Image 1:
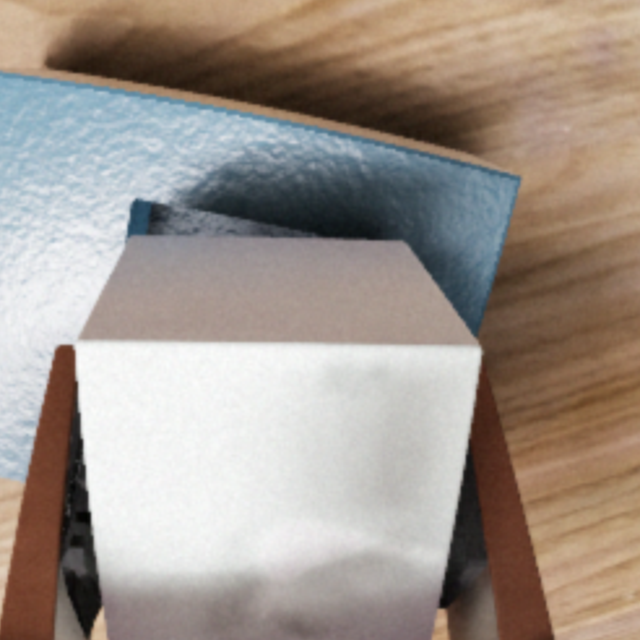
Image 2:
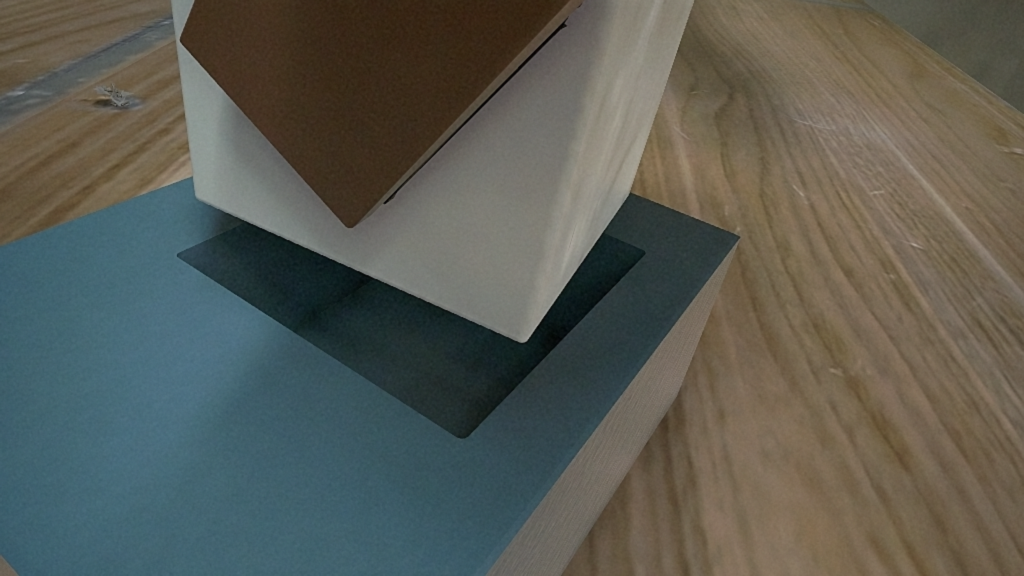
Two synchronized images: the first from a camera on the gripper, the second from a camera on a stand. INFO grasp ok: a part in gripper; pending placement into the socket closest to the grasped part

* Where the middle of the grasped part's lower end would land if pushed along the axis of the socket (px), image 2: x=437, y=238
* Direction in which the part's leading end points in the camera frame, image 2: [-0.19, 0.79, 0.58]
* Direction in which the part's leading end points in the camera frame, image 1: [-0.07, -0.40, 0.91]
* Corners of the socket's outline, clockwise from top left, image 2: x=173, y=254, x=409, y=148, x=647, y=251, x=463, y=441
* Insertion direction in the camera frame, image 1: [-0.02, -0.35, 0.94]
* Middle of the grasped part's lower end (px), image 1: x=264, y=369
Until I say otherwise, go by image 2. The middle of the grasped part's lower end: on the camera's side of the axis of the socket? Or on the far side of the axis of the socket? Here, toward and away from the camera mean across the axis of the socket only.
Far side
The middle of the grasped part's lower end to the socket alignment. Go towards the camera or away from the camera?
Towards
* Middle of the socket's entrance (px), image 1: x=242, y=359
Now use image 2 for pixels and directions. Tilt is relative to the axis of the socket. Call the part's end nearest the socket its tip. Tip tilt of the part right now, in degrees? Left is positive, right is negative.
+4°
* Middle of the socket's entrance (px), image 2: x=428, y=253
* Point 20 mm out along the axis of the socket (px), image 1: x=236, y=397
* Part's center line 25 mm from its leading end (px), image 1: x=268, y=431
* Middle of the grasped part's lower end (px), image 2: x=439, y=198
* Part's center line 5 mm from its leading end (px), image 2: x=443, y=172
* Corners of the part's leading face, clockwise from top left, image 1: x=129, y=234, x=406, y=240, x=382, y=484, x=140, y=483
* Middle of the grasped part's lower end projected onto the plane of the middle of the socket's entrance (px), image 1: x=265, y=355
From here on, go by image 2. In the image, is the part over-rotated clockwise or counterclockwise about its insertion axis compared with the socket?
counterclockwise
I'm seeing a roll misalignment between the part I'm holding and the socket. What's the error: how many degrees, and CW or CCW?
10° CCW
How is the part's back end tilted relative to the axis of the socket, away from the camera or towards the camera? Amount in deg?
1° away
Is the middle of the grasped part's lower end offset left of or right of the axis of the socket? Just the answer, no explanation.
Right
